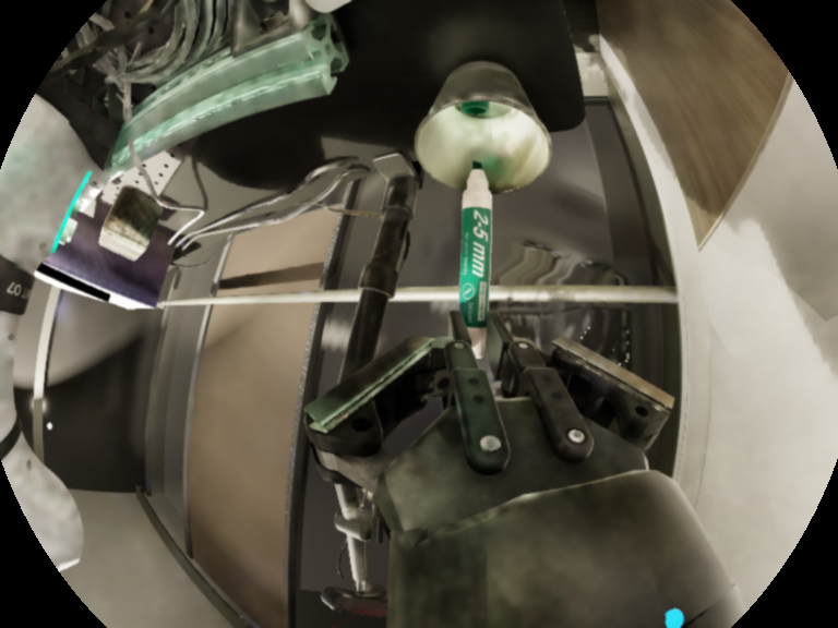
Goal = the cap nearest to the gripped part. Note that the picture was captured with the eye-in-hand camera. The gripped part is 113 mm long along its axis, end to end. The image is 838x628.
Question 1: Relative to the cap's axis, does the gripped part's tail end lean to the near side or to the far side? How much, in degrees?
13° to the near side

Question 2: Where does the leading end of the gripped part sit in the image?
(476,161)

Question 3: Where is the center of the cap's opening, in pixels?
(475,110)

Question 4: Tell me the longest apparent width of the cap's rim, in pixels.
22

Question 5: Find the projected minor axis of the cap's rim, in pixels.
7

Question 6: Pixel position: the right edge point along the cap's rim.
(486,110)

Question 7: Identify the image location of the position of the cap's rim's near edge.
(475,107)

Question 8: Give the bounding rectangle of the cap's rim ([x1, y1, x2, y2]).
[464, 107, 486, 114]

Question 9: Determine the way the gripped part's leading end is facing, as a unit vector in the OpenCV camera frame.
[0.04, -0.99, -0.10]

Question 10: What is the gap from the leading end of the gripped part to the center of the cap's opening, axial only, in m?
0.0297

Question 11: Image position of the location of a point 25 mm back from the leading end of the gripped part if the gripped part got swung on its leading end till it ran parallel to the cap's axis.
(476,202)

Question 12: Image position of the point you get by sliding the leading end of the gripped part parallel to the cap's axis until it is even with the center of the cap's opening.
(475,114)
